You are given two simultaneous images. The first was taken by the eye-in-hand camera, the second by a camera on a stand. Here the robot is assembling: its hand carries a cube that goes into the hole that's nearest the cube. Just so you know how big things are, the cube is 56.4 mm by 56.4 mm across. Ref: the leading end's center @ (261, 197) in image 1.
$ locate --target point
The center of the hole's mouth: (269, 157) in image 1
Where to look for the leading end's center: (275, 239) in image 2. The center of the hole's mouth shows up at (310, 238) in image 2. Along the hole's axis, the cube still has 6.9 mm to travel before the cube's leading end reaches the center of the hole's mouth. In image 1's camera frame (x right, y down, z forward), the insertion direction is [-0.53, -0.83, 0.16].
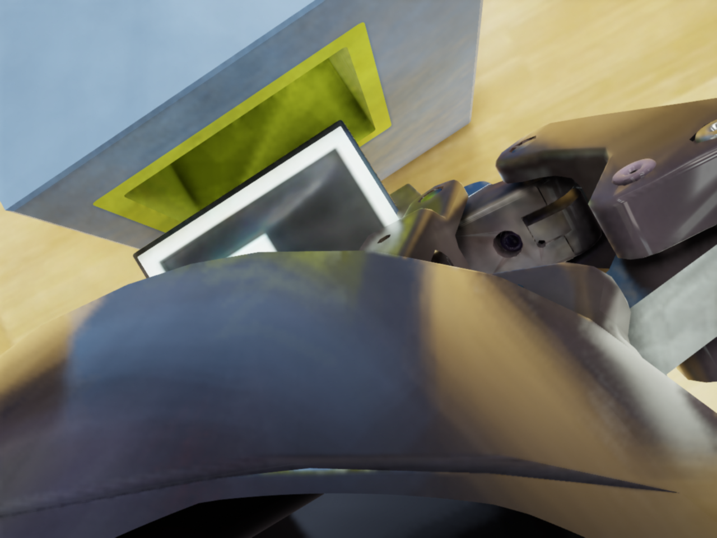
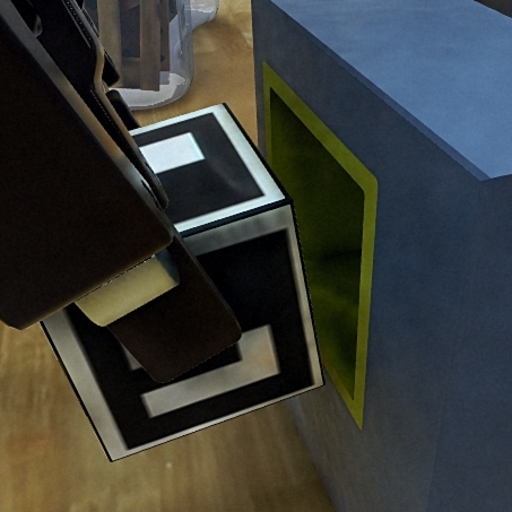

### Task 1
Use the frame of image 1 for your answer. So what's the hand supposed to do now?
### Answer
Tilt the cube's back end 8° closer to the camera, pivoting on its leading end. Move the cube 7.1 mm right and 3.9 mm closer to the camera. Then push it straight in.

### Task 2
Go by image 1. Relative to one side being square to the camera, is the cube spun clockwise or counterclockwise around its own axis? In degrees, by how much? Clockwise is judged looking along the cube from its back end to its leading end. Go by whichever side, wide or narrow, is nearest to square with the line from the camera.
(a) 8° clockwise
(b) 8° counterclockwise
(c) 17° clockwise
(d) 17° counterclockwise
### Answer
b

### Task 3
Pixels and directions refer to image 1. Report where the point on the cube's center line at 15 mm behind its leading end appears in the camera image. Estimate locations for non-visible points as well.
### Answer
(291, 245)

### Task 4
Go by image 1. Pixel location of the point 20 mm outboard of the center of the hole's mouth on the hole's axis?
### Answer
(308, 221)

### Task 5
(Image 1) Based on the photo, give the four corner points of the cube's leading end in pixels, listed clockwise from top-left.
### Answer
(129, 254), (341, 117), (360, 155), (205, 254)

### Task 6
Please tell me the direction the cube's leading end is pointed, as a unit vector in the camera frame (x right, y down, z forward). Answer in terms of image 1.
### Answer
[-0.53, -0.85, 0.02]

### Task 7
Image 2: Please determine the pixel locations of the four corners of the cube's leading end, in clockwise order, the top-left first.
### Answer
(225, 100), (294, 198), (327, 386), (262, 265)

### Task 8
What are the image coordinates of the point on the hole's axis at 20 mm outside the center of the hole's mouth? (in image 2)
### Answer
(233, 255)

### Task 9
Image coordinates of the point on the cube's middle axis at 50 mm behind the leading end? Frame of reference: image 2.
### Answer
(87, 300)

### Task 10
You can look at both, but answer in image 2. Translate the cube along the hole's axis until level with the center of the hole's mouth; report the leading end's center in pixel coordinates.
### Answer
(299, 233)

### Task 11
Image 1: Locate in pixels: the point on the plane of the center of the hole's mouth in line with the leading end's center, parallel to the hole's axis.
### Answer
(248, 176)
